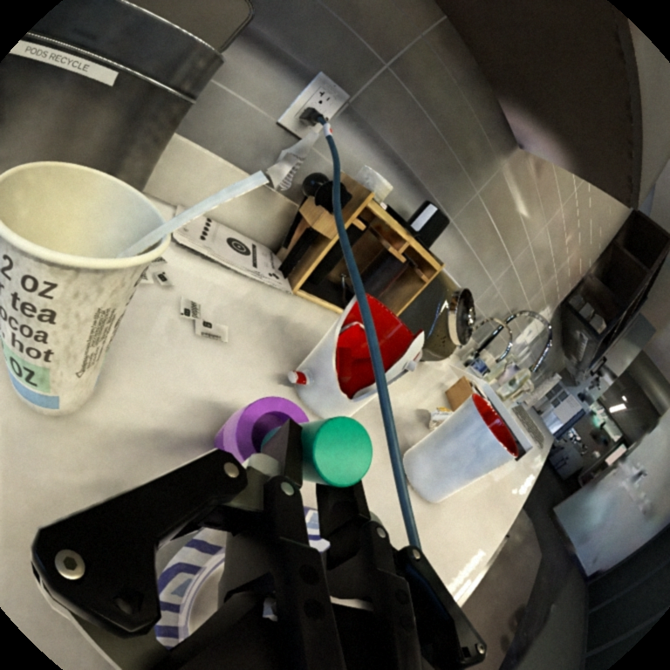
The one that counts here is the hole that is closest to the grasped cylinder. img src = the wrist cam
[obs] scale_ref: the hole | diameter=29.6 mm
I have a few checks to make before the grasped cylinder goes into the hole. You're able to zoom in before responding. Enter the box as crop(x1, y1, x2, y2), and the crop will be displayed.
crop(230, 390, 370, 530)
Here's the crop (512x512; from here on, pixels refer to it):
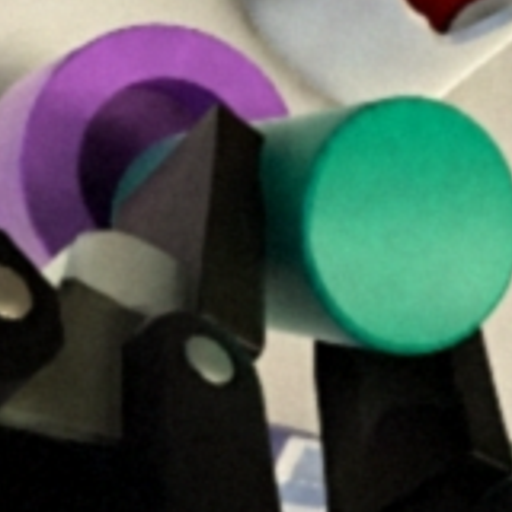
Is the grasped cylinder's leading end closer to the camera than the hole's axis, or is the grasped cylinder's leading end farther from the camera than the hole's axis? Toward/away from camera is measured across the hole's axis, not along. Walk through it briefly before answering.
Leading end at [197, 222], hole at [170, 171]
Gap along the axis ≈ 0.6 mm
Pushed straight in, it lands at [195, 222]
Its miss has a component of 19.7 px farther from the camera
Scale that way ≈ 6.05 px/mm
Offset = 19.7 / 6.05 = 3.3 mm
Final answer: farther
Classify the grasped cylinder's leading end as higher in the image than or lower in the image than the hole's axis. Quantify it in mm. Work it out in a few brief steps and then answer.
Leading end at [197, 222], hole at [170, 171]
Gap along the axis ≈ 0.6 mm
Pushed straight in, it lands at [195, 222]
Its miss has a component of 53.1 px down in the image
Scale that way ≈ 6.39 px/mm
Offset = 53.1 / 6.39 = 8.3 mm
Final answer: 8.3 mm lower
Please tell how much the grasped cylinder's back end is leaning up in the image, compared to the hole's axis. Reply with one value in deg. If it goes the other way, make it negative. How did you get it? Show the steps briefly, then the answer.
Leading end at [197, 222]
50 mm back along its center line: [368, 225]
If it were straight, that would be at [366, 214]
The difference has a component of 10.8 px down in the image
At about 8.58 px/mm, that's 10.8 / 8.58 = 1.3 mm
Its back end leans asin(1.3 / 50) = 1° that way, so its leading end points up in the image
Final answer: -1
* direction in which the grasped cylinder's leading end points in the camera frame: [-0.53, 0.33, 0.78]
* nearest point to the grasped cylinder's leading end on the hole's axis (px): [172, 171]
